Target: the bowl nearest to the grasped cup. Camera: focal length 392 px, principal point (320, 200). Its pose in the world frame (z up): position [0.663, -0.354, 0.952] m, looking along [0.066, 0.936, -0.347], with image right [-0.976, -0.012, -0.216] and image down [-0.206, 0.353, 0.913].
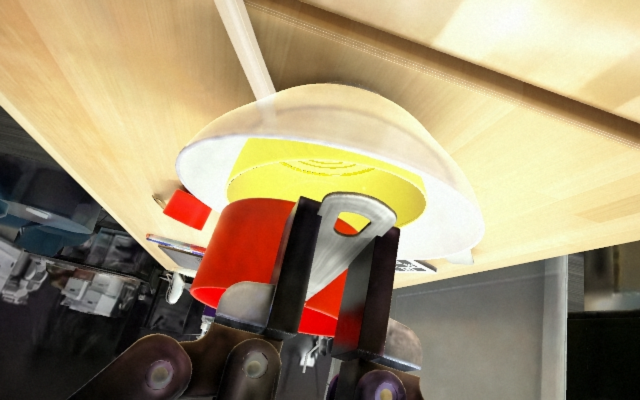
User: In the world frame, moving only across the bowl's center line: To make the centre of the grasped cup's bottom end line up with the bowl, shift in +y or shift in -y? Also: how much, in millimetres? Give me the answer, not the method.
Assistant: +y, 1 mm
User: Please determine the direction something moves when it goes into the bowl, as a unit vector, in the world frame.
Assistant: [0.00, 0.00, -1.00]
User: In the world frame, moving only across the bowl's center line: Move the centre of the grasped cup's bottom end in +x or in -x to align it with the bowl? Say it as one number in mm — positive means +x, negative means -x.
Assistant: -14
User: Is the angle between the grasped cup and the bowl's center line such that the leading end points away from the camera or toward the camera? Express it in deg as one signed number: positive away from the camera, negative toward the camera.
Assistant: 6.2
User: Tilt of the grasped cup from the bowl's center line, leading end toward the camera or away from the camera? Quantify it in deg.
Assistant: Away, 6.2°
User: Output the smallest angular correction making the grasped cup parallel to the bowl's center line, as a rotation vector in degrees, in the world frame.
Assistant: [-6, 0, 0]
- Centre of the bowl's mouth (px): (324, 214)
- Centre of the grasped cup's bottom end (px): (294, 231)
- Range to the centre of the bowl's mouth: 23.2 cm
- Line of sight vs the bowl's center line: 71.7°
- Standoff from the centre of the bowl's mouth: 14 mm
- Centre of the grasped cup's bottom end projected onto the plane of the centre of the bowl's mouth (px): (300, 209)
